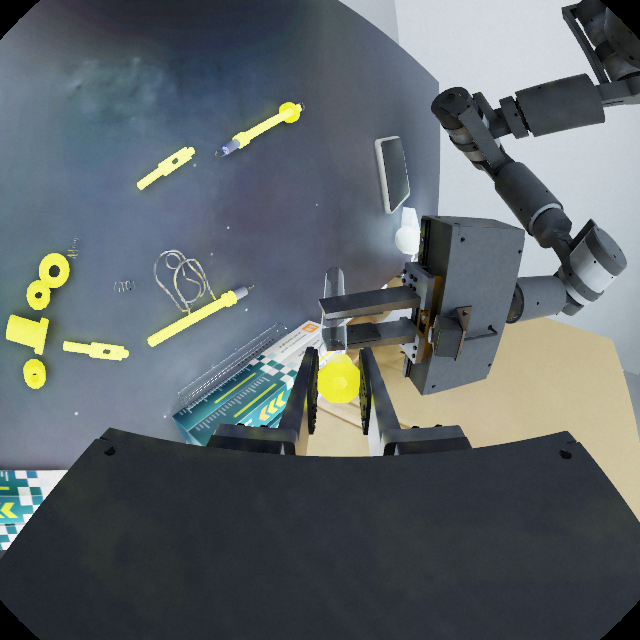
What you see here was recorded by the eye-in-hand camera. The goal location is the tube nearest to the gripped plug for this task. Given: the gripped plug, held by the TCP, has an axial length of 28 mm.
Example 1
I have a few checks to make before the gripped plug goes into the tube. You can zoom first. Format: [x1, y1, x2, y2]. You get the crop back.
[310, 320, 410, 420]
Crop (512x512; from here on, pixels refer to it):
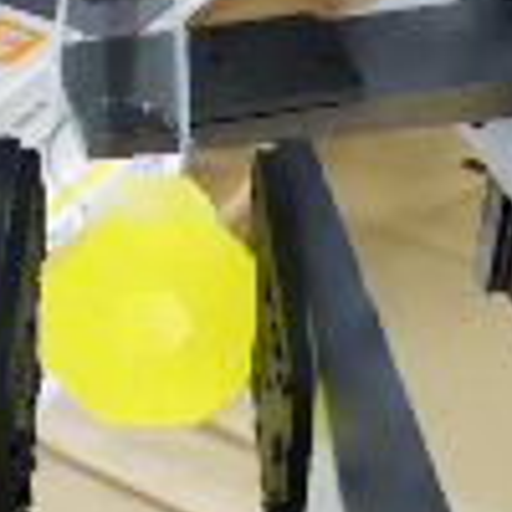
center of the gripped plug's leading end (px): [149, 230]
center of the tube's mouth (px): [117, 160]
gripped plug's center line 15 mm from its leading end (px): [150, 277]
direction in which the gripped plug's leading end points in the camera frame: [0.06, -0.20, 0.98]
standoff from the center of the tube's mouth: 14.7 mm
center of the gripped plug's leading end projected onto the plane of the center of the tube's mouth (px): [149, 159]
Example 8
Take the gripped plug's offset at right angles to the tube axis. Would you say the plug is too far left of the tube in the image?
No
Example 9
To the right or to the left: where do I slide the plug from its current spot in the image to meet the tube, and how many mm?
To the left, 4.1 mm
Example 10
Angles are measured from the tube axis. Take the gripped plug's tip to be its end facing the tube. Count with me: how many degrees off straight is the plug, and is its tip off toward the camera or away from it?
17 degrees, away from the camera.
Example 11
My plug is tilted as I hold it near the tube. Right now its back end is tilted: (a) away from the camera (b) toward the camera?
b
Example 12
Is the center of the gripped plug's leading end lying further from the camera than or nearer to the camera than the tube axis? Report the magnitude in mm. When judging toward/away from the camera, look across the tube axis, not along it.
nearer, 0.1 mm
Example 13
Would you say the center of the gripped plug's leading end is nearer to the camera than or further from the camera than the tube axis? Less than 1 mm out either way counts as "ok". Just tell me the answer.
ok
